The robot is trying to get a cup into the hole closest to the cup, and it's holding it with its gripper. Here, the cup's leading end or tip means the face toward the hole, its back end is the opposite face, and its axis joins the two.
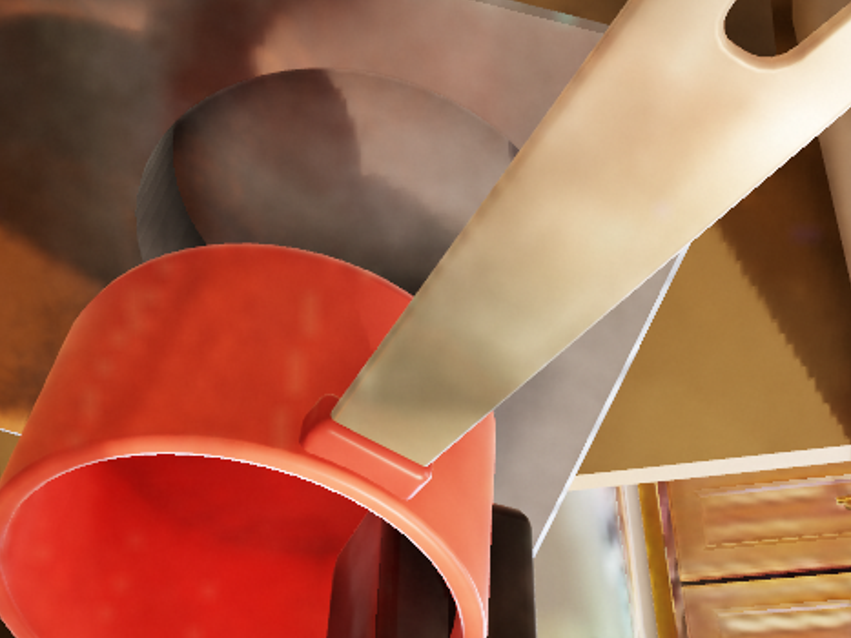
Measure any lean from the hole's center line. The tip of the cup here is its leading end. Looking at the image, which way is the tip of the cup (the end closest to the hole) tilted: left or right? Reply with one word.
left

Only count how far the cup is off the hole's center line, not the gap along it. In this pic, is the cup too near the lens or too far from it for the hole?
Too far

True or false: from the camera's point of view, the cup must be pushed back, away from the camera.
False

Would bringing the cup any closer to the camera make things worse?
No

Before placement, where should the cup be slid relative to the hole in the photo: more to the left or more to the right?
It should be slid more to the right.

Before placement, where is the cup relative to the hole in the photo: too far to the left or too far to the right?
It's too far to the left.

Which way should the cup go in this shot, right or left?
It should go right.
